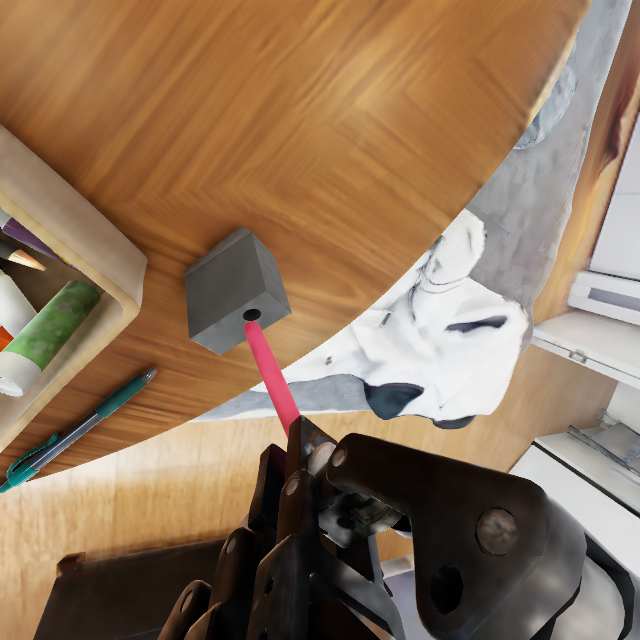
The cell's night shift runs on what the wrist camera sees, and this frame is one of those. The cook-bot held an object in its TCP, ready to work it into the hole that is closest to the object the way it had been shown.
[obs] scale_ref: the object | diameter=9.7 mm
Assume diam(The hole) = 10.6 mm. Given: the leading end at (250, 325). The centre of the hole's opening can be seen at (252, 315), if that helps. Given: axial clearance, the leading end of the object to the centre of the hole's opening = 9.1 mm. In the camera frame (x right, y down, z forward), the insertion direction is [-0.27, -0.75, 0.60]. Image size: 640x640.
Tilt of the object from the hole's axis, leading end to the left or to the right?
left
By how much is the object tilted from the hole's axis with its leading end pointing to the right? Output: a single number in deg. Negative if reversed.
-8
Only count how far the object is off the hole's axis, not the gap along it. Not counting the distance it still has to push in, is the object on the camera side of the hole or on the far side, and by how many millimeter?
On the camera side, 2 mm.
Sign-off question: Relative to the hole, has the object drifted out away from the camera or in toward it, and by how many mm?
In toward the camera, 2 mm
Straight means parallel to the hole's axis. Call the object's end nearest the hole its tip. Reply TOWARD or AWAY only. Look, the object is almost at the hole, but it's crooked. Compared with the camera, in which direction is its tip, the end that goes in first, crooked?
AWAY
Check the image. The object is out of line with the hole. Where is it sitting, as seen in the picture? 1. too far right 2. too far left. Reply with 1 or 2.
2
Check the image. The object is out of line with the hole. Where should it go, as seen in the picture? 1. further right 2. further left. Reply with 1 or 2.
1
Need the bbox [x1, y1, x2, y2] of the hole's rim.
[242, 308, 261, 321]
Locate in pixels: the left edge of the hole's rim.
(242, 316)
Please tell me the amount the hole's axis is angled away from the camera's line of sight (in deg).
50
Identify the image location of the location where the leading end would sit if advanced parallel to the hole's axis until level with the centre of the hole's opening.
(247, 313)
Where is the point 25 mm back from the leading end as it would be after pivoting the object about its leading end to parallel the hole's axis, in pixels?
(257, 362)
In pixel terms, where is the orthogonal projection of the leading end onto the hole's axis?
(254, 327)
